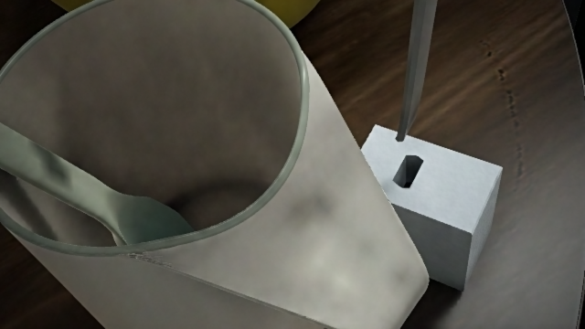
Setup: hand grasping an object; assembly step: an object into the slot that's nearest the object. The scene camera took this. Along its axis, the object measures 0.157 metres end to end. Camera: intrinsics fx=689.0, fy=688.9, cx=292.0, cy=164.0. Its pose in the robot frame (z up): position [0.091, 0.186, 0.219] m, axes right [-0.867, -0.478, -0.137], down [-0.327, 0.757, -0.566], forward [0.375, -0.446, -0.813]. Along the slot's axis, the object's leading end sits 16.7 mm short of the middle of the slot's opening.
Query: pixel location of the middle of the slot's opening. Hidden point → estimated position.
(407, 171)
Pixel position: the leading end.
(405, 130)
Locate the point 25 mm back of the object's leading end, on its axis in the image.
(412, 77)
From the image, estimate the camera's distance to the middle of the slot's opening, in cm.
21.6 cm
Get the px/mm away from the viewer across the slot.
2.7
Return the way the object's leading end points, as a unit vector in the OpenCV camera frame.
[0.06, 0.51, 0.86]
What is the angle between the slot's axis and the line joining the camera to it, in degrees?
34
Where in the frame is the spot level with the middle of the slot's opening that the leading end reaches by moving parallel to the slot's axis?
(405, 162)
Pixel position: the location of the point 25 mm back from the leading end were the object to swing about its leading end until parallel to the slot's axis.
(404, 72)
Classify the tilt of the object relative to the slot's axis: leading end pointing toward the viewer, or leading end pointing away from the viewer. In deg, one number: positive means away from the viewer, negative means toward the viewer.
4
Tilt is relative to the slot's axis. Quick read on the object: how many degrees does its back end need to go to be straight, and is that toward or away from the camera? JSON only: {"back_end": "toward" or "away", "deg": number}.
{"back_end": "away", "deg": 4}
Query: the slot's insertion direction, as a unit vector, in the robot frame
[0.00, 0.00, -1.00]
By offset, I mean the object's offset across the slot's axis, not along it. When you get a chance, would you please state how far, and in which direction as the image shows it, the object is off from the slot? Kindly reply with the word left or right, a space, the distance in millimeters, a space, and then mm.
left 1 mm
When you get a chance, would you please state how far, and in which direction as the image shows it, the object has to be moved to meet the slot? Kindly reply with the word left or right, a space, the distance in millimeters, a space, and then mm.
right 1 mm
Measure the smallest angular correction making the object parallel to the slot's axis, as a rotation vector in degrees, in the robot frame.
[1, 6, 0]
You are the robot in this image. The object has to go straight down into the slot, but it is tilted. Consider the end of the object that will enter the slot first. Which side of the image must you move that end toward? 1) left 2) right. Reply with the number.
2
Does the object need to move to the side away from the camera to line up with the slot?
No
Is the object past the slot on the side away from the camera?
Yes
